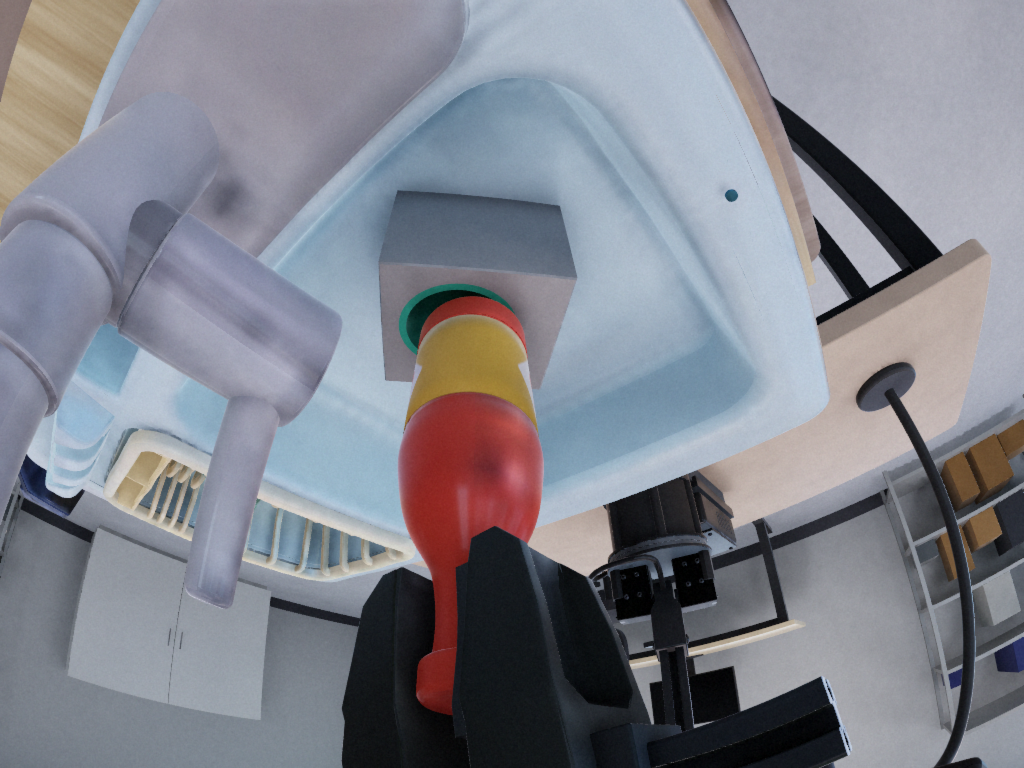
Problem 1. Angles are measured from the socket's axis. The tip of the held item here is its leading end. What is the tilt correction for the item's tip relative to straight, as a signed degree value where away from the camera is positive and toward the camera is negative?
-15°
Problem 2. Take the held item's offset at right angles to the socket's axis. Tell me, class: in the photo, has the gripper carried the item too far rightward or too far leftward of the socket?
It has carried it too far rightward.
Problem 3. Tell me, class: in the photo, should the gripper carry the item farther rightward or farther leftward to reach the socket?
It should carry it farther leftward.
